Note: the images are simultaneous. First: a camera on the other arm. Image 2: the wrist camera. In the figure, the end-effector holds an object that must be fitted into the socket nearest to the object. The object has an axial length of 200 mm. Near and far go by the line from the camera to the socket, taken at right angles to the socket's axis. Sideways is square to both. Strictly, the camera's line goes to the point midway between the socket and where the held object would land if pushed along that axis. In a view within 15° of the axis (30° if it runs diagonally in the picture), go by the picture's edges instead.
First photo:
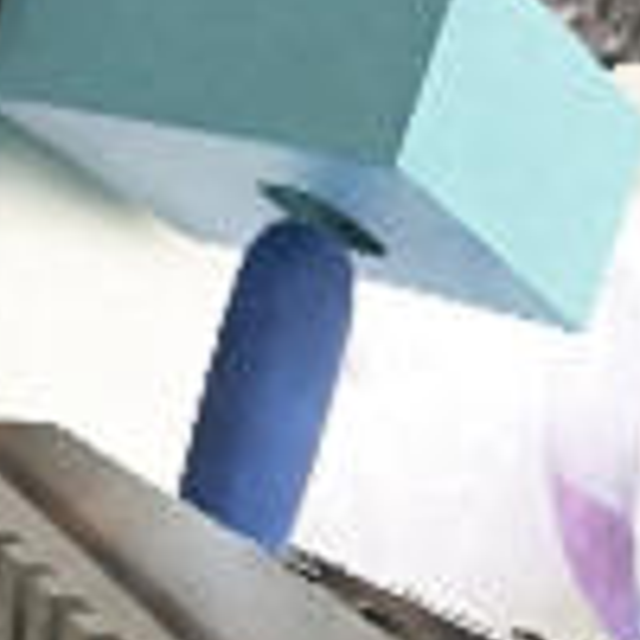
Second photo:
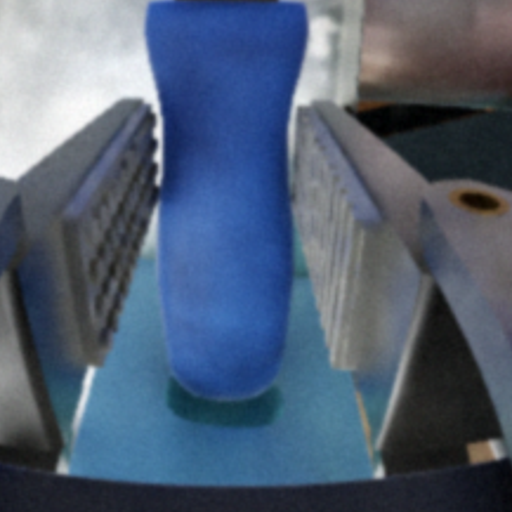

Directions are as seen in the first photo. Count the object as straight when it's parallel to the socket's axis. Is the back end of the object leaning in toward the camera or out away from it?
away
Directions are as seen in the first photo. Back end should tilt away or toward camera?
toward
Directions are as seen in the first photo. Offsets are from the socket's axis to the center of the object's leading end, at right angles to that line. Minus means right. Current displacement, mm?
1.5 mm
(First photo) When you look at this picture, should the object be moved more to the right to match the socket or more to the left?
right
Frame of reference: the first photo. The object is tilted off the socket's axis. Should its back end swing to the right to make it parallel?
no
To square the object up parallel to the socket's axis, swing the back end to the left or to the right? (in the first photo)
left
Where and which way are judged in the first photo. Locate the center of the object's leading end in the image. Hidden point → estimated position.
(313, 225)
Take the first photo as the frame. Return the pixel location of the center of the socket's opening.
(323, 220)
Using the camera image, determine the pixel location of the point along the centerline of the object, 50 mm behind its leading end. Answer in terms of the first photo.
(249, 468)
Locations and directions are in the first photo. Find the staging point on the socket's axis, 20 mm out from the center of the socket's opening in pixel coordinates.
(290, 313)
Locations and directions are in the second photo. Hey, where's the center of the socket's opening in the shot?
(224, 398)
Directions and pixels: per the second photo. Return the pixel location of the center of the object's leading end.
(225, 390)
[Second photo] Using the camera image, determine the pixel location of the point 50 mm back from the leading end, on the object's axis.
(224, 250)
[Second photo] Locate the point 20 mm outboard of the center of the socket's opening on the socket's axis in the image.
(234, 351)
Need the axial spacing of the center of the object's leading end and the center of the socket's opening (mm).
1.6 mm
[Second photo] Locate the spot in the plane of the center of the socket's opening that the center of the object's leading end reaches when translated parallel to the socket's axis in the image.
(225, 393)
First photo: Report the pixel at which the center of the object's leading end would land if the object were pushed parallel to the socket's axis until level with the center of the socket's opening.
(316, 218)
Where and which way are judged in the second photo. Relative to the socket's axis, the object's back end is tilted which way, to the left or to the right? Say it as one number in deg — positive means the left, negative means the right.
8
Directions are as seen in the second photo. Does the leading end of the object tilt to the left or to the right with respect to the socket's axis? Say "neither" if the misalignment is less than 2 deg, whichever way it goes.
right
